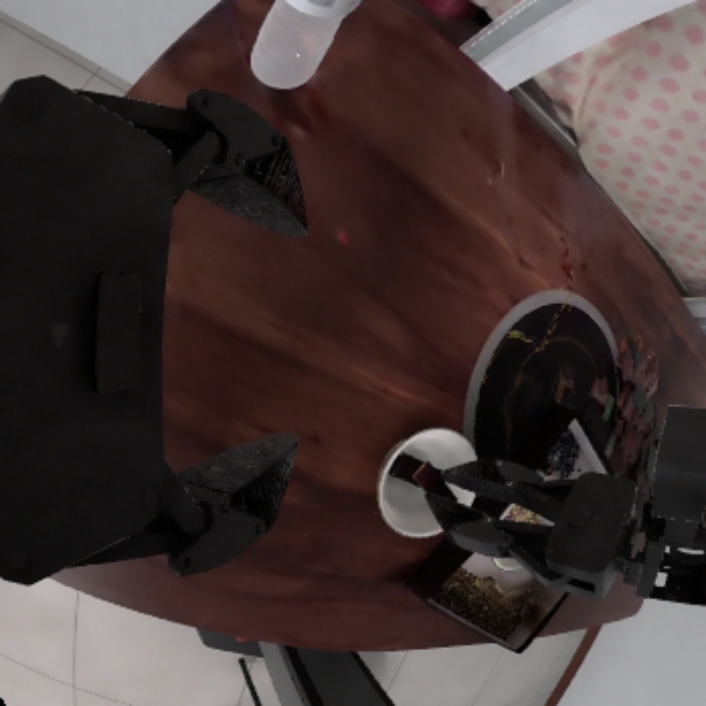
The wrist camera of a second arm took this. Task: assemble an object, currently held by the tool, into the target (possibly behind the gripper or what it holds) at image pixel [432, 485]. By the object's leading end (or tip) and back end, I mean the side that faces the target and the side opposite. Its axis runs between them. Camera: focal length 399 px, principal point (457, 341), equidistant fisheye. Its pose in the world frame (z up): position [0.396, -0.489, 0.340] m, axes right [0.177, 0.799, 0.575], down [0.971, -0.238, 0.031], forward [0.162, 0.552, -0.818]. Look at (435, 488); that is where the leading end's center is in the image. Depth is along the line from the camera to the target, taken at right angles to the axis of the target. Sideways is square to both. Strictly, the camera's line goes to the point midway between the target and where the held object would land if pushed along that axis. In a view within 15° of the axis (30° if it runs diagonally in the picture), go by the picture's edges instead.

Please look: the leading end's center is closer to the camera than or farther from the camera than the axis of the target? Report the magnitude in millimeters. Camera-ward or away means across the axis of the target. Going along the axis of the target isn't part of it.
Unclear from this view: somewhere between 5.0 mm closer and 6.0 mm farther. I'd look again from closer, or from another side.
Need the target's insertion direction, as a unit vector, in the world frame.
[0.00, 0.00, -1.00]
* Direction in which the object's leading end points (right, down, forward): [-0.65, 0.22, 0.73]
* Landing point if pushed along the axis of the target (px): (430, 485)
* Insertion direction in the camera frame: [-0.57, -0.03, 0.82]
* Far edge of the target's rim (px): (466, 505)
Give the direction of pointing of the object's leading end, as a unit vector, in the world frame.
[0.22, -0.17, -0.96]
